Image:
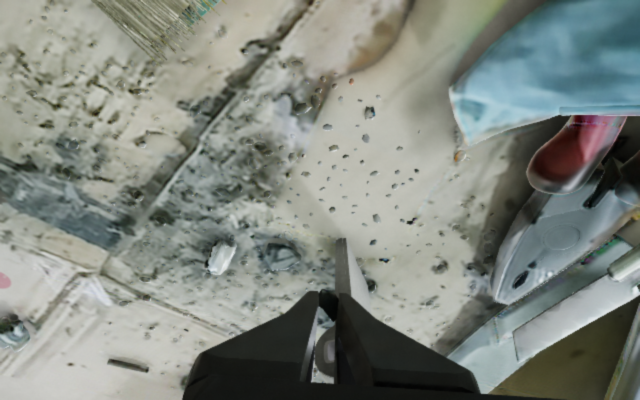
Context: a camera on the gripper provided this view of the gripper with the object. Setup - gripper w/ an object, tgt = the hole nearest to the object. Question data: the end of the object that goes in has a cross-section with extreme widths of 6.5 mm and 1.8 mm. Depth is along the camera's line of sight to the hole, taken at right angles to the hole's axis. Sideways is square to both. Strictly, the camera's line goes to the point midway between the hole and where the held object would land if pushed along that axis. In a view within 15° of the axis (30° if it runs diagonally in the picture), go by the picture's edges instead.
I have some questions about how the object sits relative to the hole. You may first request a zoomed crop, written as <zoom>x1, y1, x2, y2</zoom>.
<zoom>290, 280, 400, 390</zoom>
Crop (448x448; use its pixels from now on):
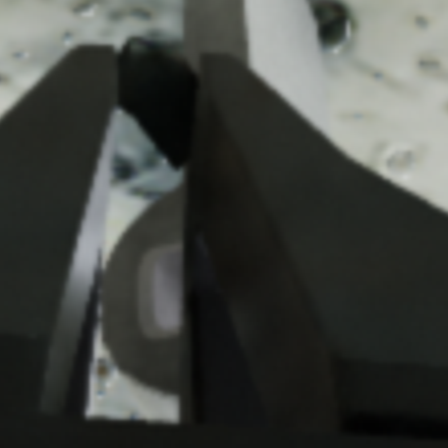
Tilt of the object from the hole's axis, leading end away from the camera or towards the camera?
Towards
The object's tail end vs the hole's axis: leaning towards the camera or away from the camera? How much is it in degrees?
9° away
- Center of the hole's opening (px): (223, 278)
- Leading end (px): (188, 162)
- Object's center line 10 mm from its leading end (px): (140, 66)
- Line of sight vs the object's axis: 50°
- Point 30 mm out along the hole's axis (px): (94, 38)
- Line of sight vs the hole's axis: 39°
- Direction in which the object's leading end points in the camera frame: [0.36, 0.79, 0.49]
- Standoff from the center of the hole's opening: 13.8 mm
